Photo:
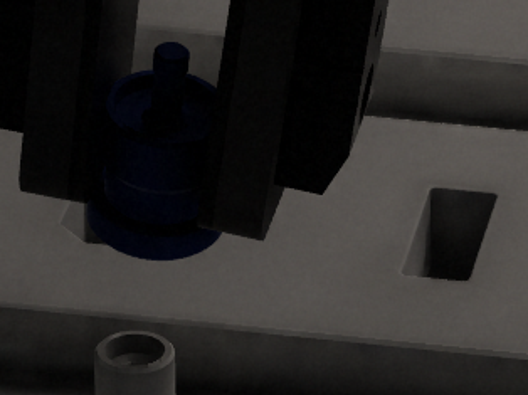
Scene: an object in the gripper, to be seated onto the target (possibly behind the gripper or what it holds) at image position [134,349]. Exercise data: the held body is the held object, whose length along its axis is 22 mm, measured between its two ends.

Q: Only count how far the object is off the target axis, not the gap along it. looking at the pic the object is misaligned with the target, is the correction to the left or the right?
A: to the left
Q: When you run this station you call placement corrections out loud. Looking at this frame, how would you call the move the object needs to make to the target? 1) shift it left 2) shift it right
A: 1
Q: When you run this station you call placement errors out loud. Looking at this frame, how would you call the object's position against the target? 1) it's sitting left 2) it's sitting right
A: 2
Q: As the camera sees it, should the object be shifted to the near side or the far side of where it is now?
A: the near side
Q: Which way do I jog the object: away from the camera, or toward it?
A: toward
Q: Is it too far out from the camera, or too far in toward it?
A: Too far out from the camera, 3 mm.
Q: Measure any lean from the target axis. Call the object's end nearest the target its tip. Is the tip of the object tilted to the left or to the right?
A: The tip is tilted to the left.
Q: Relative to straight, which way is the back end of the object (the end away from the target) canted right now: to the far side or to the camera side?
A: Camera side
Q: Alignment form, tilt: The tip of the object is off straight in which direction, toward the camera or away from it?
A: The tip is off straight by 9° away from the camera.
